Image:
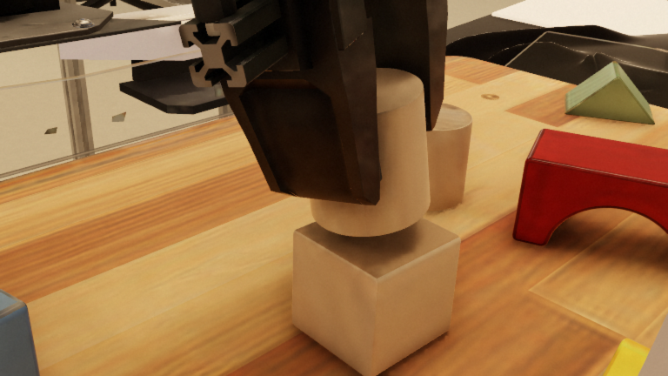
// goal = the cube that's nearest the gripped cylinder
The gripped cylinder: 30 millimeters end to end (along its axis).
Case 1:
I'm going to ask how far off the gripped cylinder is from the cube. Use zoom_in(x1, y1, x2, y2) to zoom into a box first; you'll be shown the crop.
zoom_in(230, 80, 510, 360)
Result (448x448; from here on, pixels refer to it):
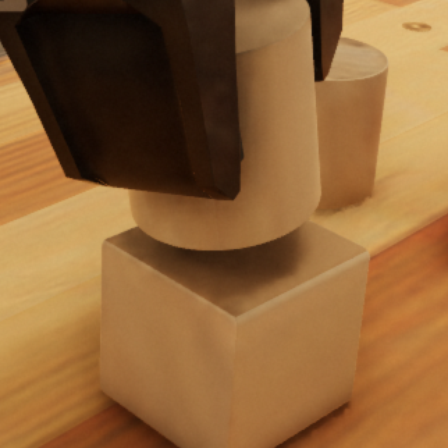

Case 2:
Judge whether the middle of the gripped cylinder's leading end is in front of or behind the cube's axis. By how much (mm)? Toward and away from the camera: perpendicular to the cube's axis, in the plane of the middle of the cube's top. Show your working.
Bottom at (225, 198), cube at (235, 242)
Gap along the axis ≈ 6.5 mm
Pushed straight on, it lands at (222, 236)
Its miss has a component of 5.8 px away from the viewer
Scale that way ≈ 3.18 px/mm
Offset = 5.8 / 3.18 = 1.8 mm
Answer: 1.8 mm behind

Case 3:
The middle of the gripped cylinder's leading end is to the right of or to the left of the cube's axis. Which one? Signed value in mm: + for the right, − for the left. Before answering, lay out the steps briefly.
Bottom at (225, 198), cube at (235, 242)
Gap along the axis ≈ 6.5 mm
Pushed straight on, it lands at (222, 236)
Its miss has a component of 13.3 px to the left
Scale that way ≈ 6.51 px/mm
Offset = 13.3 / 6.51 = 2.0 mm
Answer: -2.0

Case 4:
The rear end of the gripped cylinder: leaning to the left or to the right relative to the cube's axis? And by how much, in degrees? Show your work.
Bottom at (225, 198)
10 mm back along its center line: (219, 140)
If it were straight, that would be at (228, 138)
The difference has a component of 9.6 px to the left
At about 6.76 px/mm, that's 9.6 / 6.76 = 1.4 mm
Its rear end leans asin(1.4 / 10) = 8° that way, so its bottom points to the right
Answer: 8° left

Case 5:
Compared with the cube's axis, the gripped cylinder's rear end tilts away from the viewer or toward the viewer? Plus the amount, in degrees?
4° toward
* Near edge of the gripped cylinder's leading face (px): (222, 251)
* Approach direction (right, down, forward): [-0.03, 0.90, 0.44]
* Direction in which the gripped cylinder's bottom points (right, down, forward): [0.12, 0.87, 0.49]
